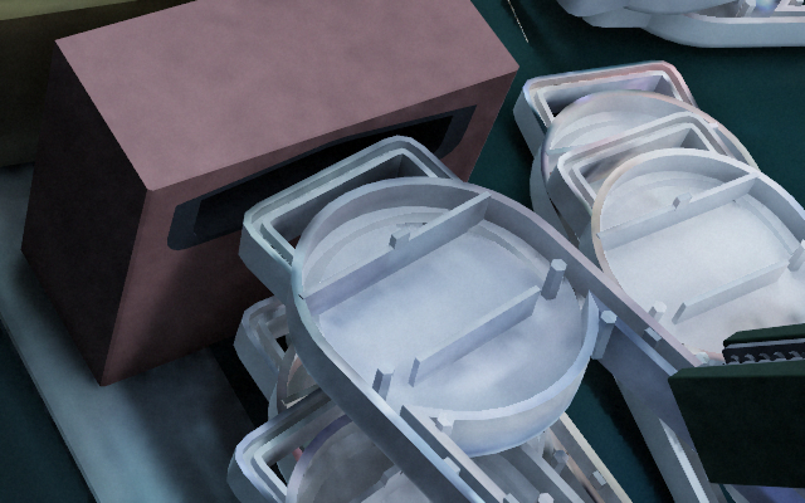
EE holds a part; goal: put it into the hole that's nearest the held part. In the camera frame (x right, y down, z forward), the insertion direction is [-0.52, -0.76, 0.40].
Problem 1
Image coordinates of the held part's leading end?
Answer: (317, 187)
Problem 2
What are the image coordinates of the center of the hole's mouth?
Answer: (326, 172)
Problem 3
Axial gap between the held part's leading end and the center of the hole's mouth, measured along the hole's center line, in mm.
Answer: 5 mm
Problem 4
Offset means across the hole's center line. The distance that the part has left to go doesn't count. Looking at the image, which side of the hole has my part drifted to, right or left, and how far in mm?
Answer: Left, 3 mm
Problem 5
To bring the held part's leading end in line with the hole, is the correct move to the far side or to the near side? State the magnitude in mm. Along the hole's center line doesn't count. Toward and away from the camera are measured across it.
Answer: 6 mm to the far side
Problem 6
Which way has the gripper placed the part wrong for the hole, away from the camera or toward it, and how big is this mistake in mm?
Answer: Toward the camera, 6 mm.
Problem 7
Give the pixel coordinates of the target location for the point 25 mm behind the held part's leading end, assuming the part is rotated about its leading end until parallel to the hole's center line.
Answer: (377, 277)
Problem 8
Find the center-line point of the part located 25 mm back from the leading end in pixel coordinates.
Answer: (394, 261)
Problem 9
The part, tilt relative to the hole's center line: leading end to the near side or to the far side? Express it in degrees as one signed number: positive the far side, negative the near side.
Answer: 2
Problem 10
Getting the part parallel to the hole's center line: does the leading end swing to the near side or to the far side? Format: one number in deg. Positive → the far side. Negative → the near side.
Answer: -2
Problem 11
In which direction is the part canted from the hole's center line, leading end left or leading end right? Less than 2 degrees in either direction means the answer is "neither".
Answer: Left
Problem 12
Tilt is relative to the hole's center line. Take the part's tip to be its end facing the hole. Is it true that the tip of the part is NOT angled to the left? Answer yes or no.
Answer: no
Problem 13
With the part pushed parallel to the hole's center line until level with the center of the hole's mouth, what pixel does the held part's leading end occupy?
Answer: (306, 170)
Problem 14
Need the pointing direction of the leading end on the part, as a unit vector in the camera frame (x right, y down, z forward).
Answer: [-0.66, -0.63, 0.42]
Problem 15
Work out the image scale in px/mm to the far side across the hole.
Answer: 2.0
